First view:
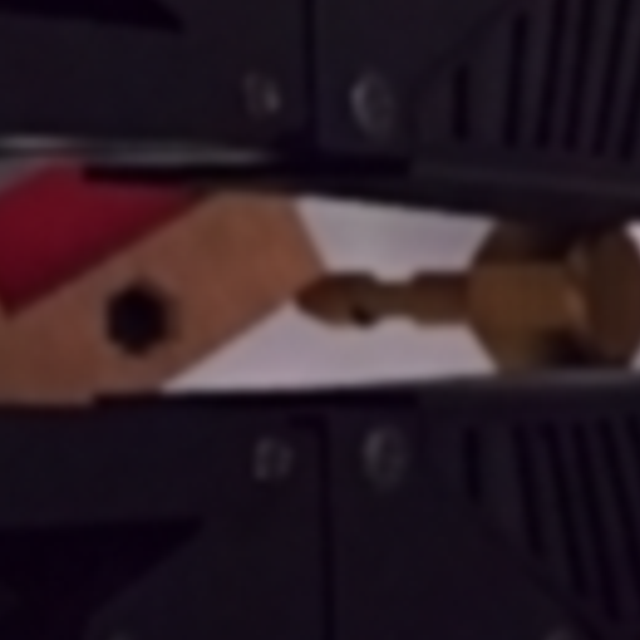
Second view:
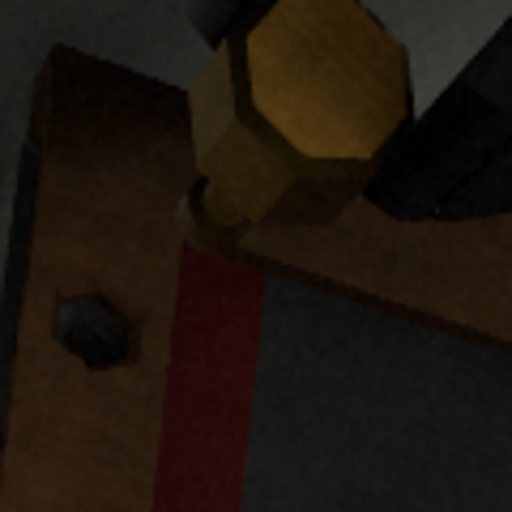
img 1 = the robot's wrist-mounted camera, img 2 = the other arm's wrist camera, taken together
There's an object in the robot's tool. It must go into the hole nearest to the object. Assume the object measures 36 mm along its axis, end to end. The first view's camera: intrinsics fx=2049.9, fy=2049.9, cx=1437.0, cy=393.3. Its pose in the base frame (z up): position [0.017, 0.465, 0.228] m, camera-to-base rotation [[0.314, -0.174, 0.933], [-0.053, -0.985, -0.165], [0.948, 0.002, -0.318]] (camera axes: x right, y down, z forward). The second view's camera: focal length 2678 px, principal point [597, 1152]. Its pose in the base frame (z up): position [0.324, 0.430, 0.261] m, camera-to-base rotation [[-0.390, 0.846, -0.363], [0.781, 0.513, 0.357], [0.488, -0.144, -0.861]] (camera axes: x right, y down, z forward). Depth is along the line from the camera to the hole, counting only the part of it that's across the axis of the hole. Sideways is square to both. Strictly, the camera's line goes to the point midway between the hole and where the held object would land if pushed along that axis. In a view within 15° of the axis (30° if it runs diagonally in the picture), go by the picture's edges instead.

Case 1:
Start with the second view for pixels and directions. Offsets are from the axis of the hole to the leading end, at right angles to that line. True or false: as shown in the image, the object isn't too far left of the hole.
True
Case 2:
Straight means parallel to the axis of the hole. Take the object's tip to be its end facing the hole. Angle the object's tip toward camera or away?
toward
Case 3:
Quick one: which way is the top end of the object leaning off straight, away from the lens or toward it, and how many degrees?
Toward the lens, 8°
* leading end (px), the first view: [300, 300]
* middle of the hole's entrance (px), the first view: [143, 321]
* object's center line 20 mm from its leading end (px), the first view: [473, 298]
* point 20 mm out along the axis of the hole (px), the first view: [286, 320]
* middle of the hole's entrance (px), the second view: [97, 324]
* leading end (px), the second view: [197, 236]
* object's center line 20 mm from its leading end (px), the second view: [264, 154]
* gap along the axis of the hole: 22 mm
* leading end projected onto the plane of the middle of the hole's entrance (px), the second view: [114, 337]
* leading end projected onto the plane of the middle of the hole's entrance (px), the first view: [140, 303]
